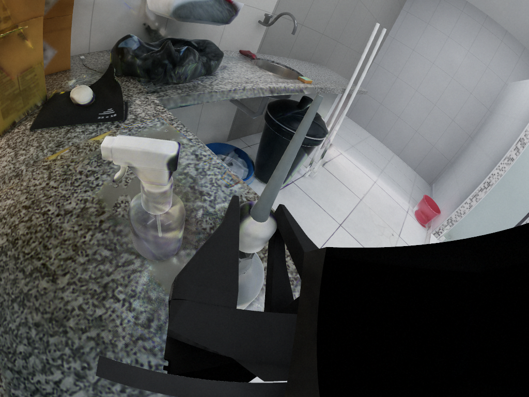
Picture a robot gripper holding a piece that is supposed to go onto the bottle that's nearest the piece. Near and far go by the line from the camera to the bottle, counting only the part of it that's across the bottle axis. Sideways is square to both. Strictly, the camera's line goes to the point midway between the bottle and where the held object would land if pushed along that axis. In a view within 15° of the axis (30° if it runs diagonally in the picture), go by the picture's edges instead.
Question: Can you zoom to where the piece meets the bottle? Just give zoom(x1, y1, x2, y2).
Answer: zoom(190, 140, 330, 280)
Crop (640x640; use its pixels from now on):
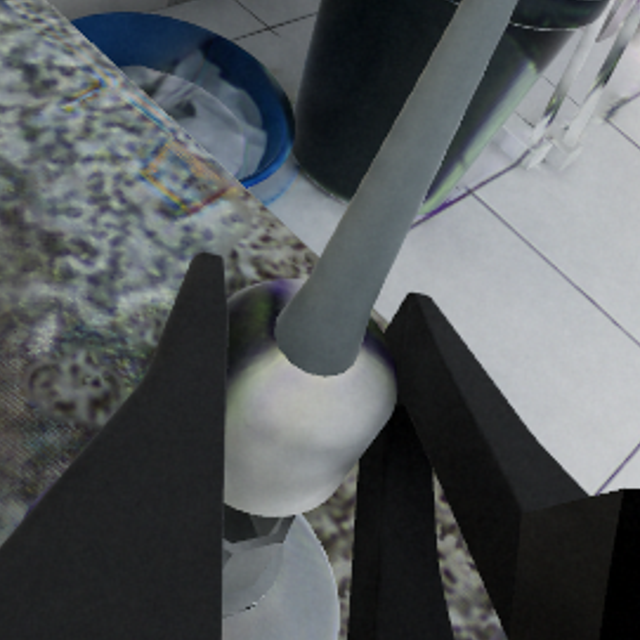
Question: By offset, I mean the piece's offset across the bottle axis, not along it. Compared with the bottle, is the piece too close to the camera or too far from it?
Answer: Too far
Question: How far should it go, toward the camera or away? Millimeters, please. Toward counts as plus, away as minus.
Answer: +6 mm
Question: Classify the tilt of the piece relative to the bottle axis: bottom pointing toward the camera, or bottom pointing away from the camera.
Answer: away
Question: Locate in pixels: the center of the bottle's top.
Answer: (233, 487)
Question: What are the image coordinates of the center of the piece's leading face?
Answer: (262, 433)
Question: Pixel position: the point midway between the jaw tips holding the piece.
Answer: (300, 306)
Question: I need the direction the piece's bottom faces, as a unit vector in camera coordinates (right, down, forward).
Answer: [-0.34, 0.61, 0.72]
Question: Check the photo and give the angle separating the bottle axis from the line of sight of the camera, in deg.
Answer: 34 degrees
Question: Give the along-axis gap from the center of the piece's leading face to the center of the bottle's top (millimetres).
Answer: 6 mm
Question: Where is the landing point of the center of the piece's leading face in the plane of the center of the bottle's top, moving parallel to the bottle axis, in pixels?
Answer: (249, 458)
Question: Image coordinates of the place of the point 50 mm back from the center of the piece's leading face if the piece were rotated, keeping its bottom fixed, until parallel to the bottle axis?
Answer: (403, 168)
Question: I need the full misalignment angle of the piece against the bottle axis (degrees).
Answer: 4 degrees
